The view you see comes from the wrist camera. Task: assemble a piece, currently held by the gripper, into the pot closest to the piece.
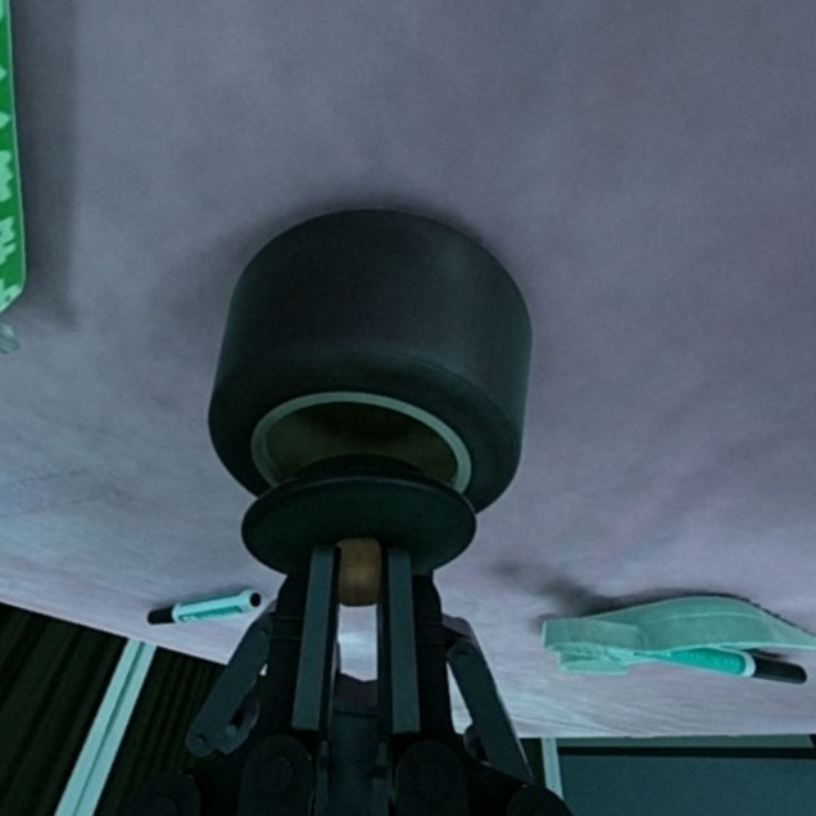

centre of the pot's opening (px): (358, 468)
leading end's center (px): (358, 497)
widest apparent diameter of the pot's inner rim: 197 px
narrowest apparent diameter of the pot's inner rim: 112 px
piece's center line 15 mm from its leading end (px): (359, 547)
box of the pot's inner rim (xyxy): [262, 402, 458, 517]
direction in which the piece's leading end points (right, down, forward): [-0.03, -0.77, 0.64]
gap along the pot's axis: 5.5 mm
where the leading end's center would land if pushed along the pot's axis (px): (360, 480)

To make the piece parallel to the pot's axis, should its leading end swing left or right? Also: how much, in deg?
9° right

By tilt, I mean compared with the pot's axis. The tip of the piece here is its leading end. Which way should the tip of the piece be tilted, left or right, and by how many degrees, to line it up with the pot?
Right, 9 degrees

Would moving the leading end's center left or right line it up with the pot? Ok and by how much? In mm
1.1 mm left

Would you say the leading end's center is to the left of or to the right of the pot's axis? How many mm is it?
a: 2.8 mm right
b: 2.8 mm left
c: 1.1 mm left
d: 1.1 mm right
d

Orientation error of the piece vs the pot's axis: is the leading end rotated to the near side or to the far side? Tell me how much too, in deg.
1° to the far side

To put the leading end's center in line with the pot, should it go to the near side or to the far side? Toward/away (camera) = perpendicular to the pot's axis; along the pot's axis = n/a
near side

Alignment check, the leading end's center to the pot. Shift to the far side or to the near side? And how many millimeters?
6.0 mm to the near side
